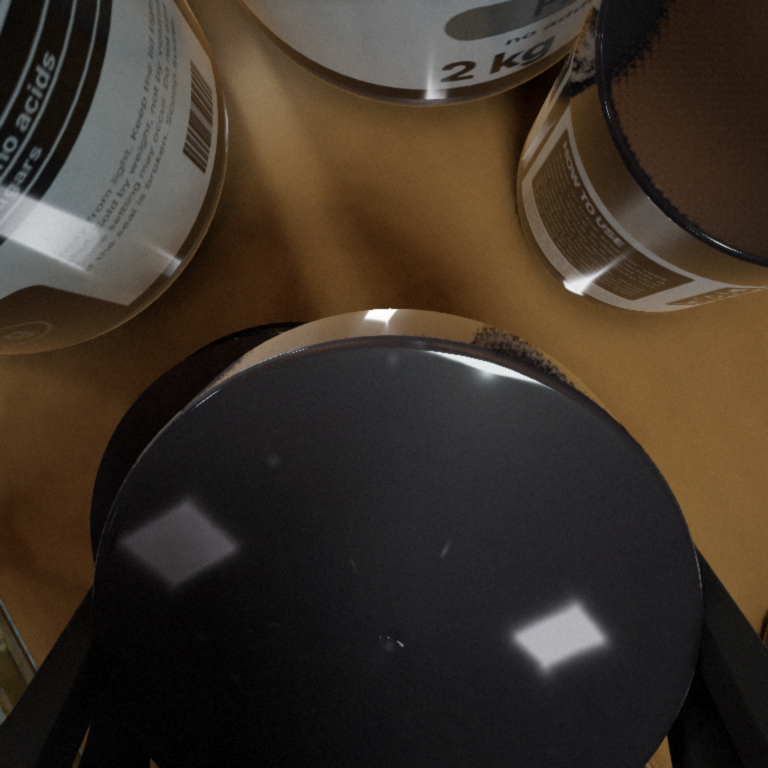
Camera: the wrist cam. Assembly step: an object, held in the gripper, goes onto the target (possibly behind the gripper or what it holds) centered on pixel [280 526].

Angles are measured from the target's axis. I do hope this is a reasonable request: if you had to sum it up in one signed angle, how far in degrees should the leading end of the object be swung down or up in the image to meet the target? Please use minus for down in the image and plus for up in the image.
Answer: -14.5°

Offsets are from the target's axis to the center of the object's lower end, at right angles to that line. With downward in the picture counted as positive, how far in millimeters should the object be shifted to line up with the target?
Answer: -0.8 mm

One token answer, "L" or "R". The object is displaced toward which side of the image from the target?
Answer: R

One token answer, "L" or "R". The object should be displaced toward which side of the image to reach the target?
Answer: L
